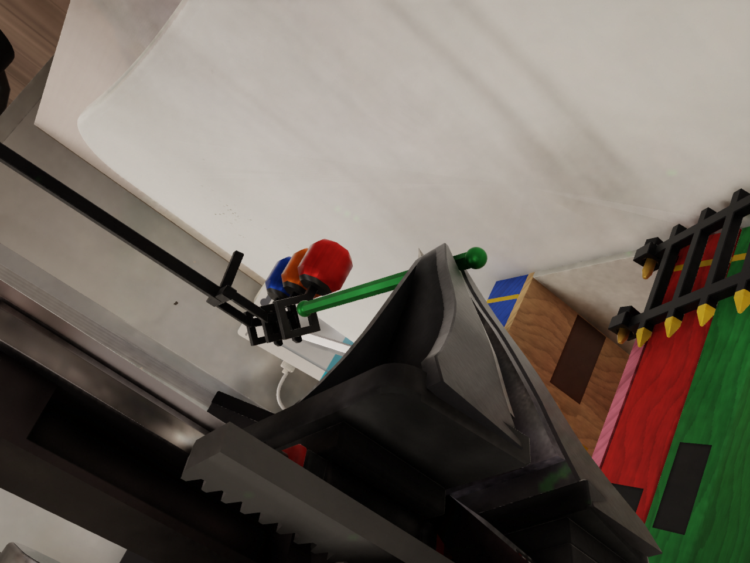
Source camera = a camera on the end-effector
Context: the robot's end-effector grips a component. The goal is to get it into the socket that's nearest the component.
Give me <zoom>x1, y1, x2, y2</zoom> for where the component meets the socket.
<zoom>210, 220, 390, 400</zoom>
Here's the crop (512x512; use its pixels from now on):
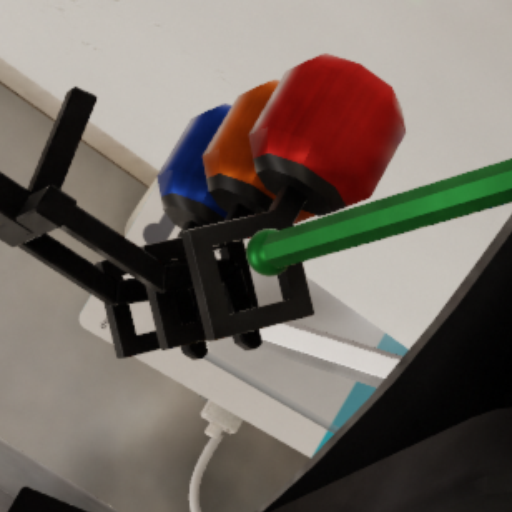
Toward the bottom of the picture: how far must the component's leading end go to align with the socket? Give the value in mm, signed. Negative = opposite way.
+1.7
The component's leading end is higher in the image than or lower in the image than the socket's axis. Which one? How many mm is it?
Higher, 1.7 mm
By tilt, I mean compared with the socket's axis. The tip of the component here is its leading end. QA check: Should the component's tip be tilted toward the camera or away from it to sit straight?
The tip should be tilted 13° away from the camera.
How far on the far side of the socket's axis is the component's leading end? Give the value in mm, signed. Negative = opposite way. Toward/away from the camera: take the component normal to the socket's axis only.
-5.0
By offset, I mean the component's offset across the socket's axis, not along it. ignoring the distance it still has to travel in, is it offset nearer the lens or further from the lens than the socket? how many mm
nearer the lens, 5.0 mm
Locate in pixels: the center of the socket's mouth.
(204, 285)
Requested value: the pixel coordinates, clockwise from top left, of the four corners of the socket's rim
(167, 260), (226, 247), (241, 310), (181, 324)
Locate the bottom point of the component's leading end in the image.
(262, 276)
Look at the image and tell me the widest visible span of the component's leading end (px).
42 px
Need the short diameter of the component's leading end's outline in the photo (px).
34 px
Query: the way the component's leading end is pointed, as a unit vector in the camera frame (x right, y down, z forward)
[-0.65, 0.20, 0.74]
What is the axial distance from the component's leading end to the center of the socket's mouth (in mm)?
31.7 mm
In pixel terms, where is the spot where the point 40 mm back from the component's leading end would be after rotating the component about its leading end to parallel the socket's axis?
(410, 211)
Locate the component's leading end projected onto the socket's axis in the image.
(298, 260)
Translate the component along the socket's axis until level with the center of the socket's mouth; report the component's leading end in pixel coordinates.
(165, 282)
